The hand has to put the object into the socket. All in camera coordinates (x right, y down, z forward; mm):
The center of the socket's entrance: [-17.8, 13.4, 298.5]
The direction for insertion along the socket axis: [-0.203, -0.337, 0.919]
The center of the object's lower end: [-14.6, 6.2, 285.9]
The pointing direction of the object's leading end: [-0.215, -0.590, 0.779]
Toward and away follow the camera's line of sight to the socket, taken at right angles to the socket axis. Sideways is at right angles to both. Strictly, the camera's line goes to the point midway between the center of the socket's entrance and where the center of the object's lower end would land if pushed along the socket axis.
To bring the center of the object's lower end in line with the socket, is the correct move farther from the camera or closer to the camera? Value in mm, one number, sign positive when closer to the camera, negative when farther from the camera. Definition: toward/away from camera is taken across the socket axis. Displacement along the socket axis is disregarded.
-10.0

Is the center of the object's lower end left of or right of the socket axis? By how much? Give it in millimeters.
right, 4.8 mm

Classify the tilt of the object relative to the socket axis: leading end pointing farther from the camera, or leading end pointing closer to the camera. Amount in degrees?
closer, 16°
